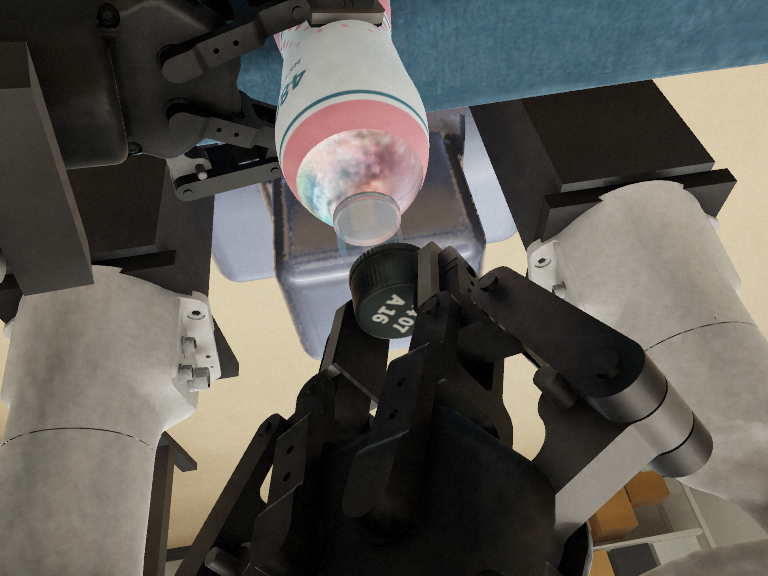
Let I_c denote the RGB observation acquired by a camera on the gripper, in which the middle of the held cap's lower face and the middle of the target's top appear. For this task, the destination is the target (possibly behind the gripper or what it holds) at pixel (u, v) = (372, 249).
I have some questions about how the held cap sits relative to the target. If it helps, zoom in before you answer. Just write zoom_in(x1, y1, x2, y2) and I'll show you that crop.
zoom_in(270, 170, 460, 360)
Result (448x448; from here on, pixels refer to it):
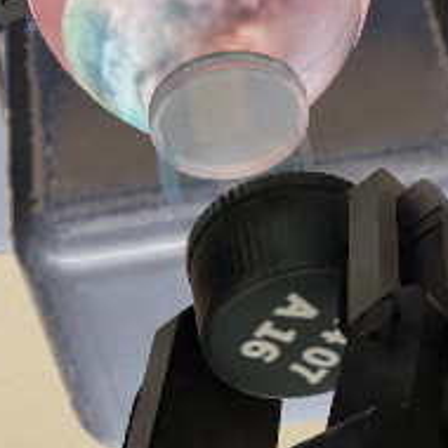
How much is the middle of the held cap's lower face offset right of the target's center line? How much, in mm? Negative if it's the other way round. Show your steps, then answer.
Leading end at (285, 246), target at (241, 187)
Gap along the axis ≈ 13.8 mm
Pushed straight on, it lands at (273, 179)
Its miss has a component of 32.9 px right
Scale that way ≈ 6.28 px/mm
Offset = 32.9 / 6.28 = 5.2 mm
Answer: 5.2
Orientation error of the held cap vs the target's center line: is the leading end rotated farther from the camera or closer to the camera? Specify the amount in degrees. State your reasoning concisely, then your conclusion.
Leading end at (285, 246)
10 mm back along its center line: (296, 293)
If it were straight, that would be at (295, 298)
The difference has a component of 4.2 px closer to the camera
At about 3.97 px/mm, that's 4.2 / 3.97 = 1.1 mm
Its back end leans asin(1.1 / 10) = 6° that way, so its leading end points farther from the camera
Answer: farther, 6 degrees
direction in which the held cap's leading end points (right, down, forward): [-0.15, -0.72, 0.68]
